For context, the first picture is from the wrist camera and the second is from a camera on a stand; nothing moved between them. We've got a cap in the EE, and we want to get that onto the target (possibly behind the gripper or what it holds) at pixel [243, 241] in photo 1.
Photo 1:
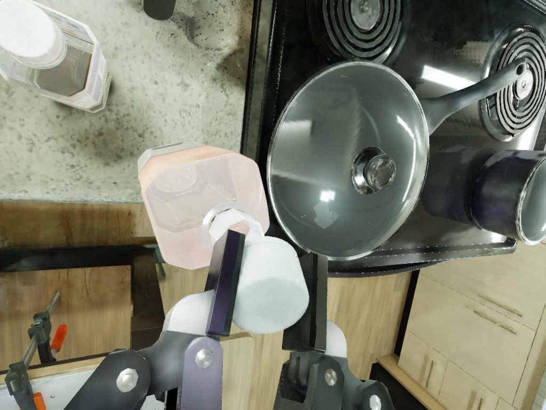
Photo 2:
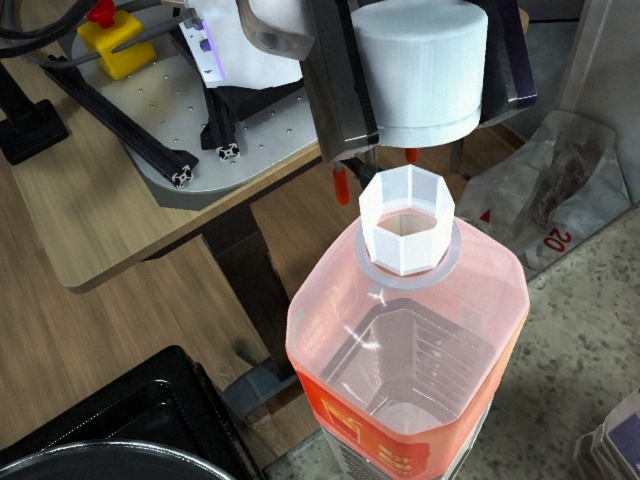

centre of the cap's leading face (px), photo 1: (262, 266)
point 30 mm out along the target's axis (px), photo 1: (265, 264)
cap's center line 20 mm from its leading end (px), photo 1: (268, 301)
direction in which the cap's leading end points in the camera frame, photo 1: [-0.15, -0.46, 0.87]
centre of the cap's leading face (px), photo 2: (410, 117)
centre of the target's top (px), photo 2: (405, 201)
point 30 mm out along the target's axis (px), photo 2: (405, 124)
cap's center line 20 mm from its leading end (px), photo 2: (412, 29)
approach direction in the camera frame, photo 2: [0.13, 0.54, 0.83]
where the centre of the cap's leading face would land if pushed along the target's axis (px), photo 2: (410, 196)
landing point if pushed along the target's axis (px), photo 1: (239, 242)
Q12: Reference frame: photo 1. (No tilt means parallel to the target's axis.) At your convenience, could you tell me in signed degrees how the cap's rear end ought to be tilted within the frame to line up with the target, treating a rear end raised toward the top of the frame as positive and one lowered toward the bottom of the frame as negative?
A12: +13°
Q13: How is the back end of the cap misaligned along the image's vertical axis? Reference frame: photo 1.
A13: Tilted down
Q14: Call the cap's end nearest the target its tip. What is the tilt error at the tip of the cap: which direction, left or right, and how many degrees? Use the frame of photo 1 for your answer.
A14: Right, 15°
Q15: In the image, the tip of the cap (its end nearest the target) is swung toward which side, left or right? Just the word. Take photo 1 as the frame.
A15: right
